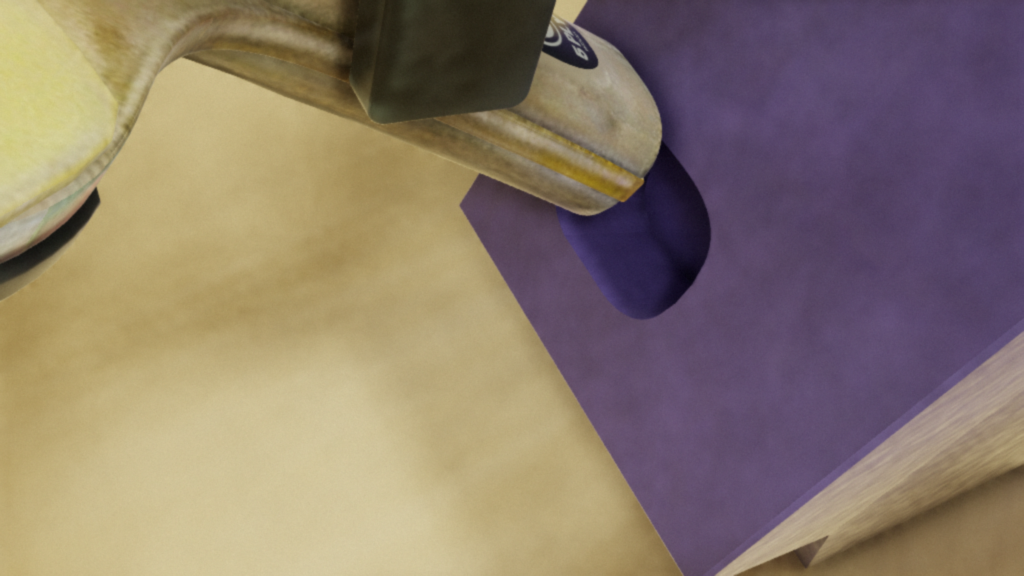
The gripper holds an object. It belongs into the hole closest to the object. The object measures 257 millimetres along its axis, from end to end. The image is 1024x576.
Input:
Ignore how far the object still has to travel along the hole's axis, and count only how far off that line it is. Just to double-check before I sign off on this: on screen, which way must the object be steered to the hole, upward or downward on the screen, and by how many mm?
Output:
Downward, 15.4 mm
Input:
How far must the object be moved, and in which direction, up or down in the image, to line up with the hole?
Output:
15.4 mm down
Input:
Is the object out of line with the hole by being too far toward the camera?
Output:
No
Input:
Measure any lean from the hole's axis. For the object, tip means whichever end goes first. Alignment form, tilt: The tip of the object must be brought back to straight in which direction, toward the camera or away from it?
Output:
The tip must be brought back 6° toward the camera.
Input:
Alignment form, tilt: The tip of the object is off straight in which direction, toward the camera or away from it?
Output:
The tip is off straight by 6° away from the camera.
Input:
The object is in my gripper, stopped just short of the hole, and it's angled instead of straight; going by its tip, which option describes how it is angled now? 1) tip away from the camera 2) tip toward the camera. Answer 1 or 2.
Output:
1
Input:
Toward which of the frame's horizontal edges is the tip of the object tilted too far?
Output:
Toward the bottom edge
